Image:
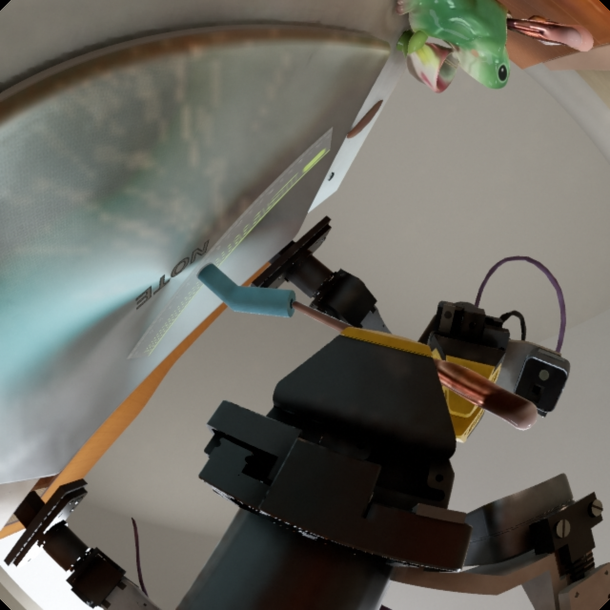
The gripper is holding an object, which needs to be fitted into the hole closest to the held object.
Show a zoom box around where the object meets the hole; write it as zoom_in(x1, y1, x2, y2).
zoom_in(270, 270, 370, 370)
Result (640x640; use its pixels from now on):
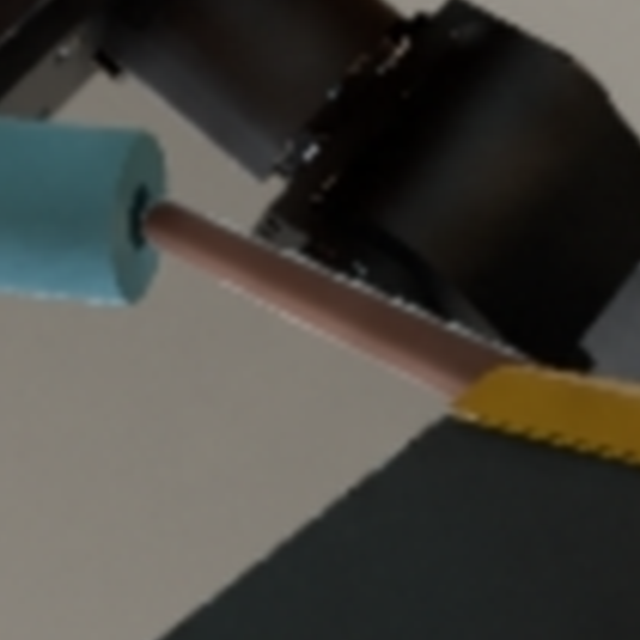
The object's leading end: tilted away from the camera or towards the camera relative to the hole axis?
away
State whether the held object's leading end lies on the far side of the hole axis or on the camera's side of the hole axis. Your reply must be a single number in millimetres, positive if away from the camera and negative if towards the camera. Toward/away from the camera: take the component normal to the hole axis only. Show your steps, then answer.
Leading end at (147, 215), hole at (140, 218)
Gap along the axis ≈ 1.3 mm
Pushed straight in, it lands at (134, 214)
Its miss has a component of 6.3 px towards the camera
Scale that way ≈ 3.39 px/mm
Offset = 6.3 / 3.39 = 1.9 mm
Answer: -1.9
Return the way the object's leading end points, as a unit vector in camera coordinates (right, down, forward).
[-0.77, -0.39, 0.51]
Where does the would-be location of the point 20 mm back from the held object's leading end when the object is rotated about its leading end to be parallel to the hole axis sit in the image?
(357, 235)
